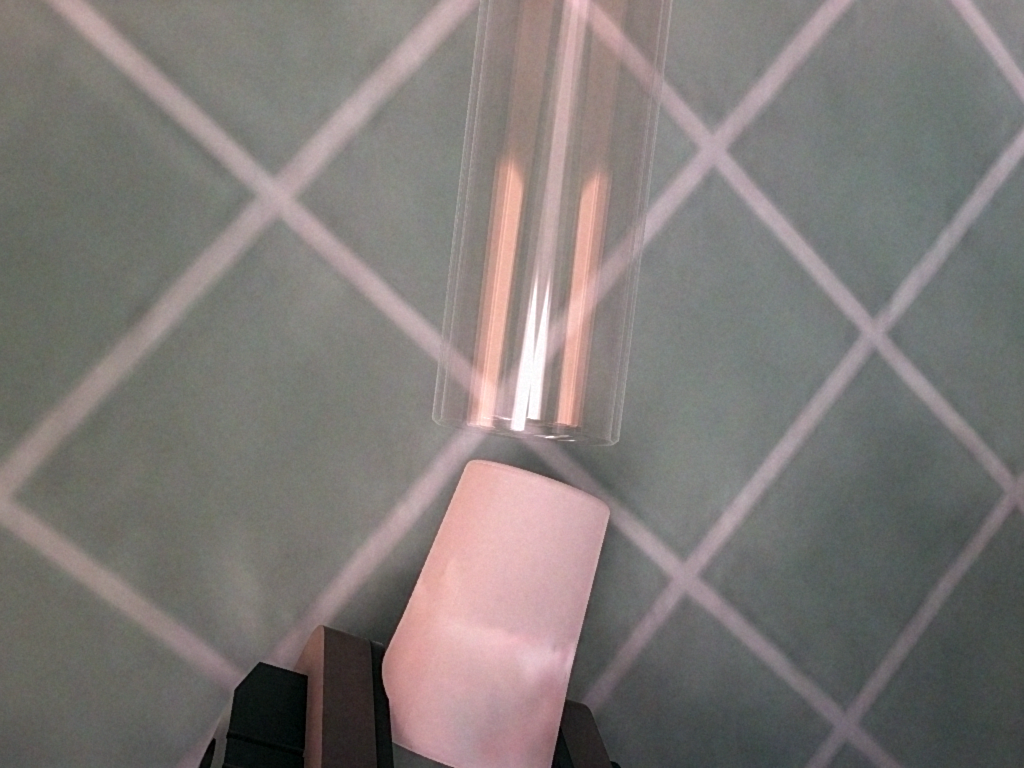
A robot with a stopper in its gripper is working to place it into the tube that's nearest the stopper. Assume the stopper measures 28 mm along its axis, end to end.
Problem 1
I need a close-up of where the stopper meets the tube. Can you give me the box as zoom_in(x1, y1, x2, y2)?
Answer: zoom_in(280, 208, 840, 768)
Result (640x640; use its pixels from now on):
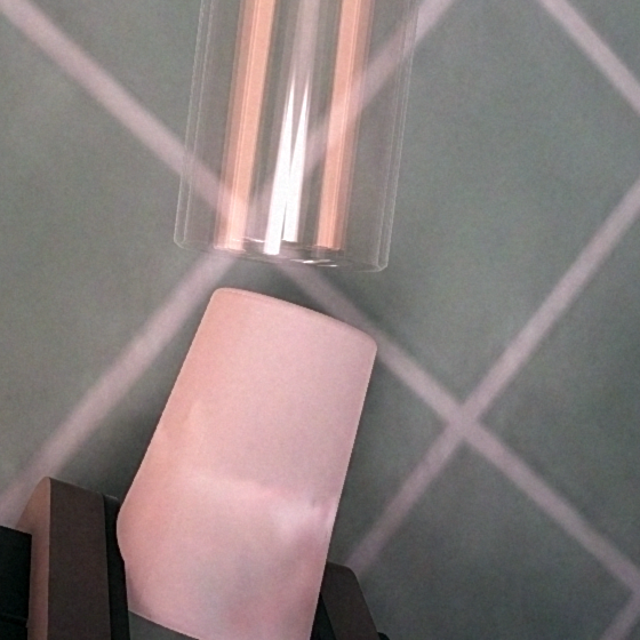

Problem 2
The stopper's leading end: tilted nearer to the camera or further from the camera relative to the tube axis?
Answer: further

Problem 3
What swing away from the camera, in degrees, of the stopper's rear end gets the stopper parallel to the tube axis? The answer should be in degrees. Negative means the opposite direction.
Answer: 14

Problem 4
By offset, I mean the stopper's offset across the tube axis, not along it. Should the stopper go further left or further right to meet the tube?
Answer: left

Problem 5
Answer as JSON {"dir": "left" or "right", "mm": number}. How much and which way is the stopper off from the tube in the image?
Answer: {"dir": "right", "mm": 2.2}

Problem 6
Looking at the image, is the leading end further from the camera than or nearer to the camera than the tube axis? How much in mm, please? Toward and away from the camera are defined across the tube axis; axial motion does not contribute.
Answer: nearer, 0.2 mm

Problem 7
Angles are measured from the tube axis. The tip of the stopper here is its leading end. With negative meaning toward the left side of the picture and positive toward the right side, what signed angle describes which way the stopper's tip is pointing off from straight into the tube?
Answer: +12°

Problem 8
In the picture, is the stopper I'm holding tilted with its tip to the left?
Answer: No

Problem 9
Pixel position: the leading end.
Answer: [296, 314]

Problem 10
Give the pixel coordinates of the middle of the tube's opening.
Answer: [279, 254]

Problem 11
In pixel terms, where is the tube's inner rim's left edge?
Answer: [182, 243]

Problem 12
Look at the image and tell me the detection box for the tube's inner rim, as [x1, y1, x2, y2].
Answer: [182, 241, 377, 269]

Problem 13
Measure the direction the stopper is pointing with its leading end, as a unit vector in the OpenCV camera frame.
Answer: [0.32, -0.93, 0.20]

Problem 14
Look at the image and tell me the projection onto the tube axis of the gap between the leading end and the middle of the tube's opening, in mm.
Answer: 5.2 mm

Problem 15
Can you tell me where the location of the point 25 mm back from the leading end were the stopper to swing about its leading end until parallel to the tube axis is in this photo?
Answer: [264, 580]

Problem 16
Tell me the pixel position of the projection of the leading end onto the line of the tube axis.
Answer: [273, 311]

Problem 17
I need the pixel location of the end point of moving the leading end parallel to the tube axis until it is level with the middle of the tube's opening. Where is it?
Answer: [303, 258]

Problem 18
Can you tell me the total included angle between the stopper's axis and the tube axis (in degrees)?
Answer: 18°

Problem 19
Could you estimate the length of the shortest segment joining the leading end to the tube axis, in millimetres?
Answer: 2.2 mm
